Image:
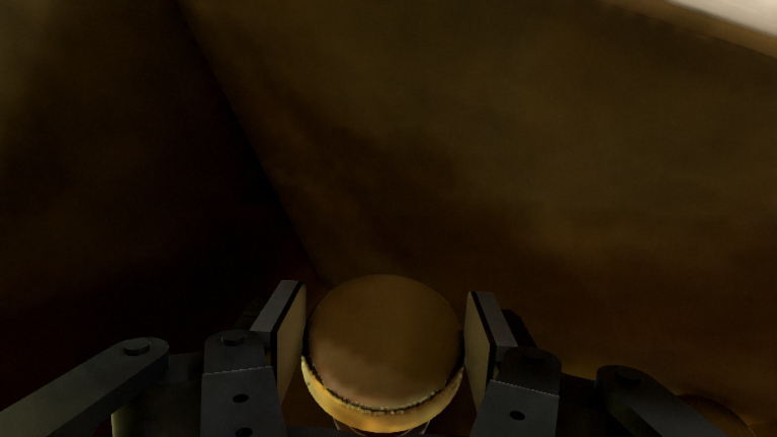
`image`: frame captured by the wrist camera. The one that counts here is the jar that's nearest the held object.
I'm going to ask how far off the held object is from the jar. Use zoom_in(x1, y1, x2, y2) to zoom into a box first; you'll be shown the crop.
zoom_in(250, 177, 510, 437)
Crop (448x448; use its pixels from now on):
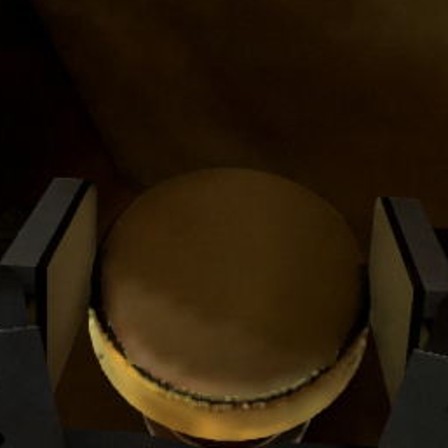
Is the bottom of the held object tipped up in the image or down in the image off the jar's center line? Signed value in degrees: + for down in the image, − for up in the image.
15
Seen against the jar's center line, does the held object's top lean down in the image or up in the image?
Up
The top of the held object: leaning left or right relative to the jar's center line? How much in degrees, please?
2° right
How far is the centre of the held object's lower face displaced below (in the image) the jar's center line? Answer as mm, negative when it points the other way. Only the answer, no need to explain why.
6.9
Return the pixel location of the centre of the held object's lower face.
[229, 304]
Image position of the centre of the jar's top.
[227, 354]
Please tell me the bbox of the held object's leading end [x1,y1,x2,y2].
[88, 194, 368, 442]
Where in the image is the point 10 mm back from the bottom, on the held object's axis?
[231, 274]
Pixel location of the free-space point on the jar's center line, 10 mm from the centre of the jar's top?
[227, 345]
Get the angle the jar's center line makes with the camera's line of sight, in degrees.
13
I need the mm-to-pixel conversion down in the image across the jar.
4.0
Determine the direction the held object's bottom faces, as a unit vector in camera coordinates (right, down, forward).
[-0.04, 0.72, 0.69]
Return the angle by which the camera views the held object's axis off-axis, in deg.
31
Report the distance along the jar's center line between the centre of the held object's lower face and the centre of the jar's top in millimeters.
Unclear when looking along the axis: about 64 to 89 mm. A look from the side would help.
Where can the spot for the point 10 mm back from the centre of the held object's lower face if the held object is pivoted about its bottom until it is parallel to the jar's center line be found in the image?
[229, 288]
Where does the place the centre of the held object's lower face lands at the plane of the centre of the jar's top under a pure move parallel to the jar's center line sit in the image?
[229, 382]
